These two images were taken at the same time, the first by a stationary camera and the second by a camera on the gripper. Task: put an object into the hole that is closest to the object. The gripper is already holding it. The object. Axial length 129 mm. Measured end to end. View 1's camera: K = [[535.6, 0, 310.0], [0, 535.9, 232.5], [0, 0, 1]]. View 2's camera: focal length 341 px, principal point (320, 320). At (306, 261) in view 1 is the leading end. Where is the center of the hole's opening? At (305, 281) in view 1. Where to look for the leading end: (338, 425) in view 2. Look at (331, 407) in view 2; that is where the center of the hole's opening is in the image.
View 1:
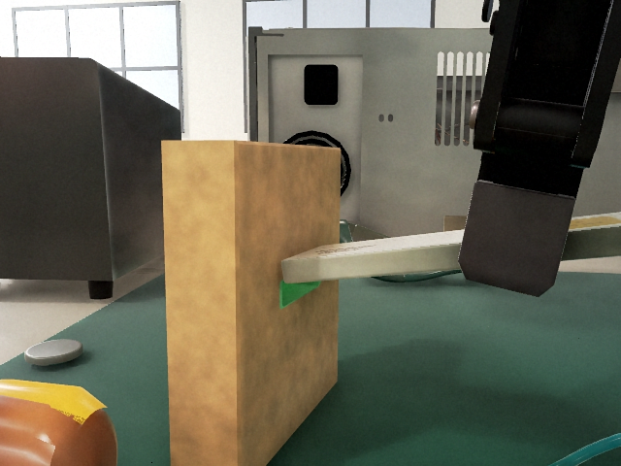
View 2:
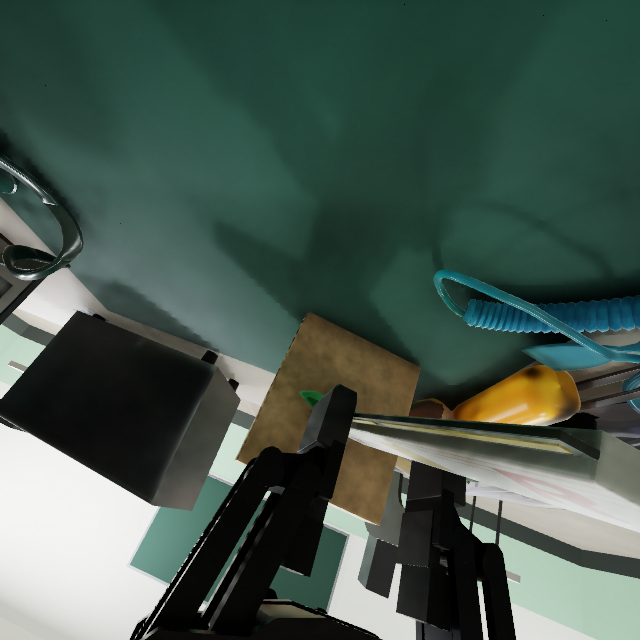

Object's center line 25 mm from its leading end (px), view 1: (396, 252)
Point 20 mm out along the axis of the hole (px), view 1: (374, 288)
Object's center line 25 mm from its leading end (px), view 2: (356, 428)
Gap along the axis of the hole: 2.5 mm
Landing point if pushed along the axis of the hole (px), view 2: (336, 425)
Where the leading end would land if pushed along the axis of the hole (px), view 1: (298, 261)
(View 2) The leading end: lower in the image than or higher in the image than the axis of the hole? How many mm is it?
8.5 mm lower
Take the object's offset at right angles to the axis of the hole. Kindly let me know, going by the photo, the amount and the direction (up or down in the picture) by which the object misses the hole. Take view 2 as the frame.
Down, 8.5 mm
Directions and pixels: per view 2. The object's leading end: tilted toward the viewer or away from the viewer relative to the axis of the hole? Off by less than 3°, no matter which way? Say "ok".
Away
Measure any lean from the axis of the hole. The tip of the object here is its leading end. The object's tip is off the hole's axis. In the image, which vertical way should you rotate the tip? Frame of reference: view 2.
Down
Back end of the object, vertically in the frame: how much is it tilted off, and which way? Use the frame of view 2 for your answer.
8.3°, down
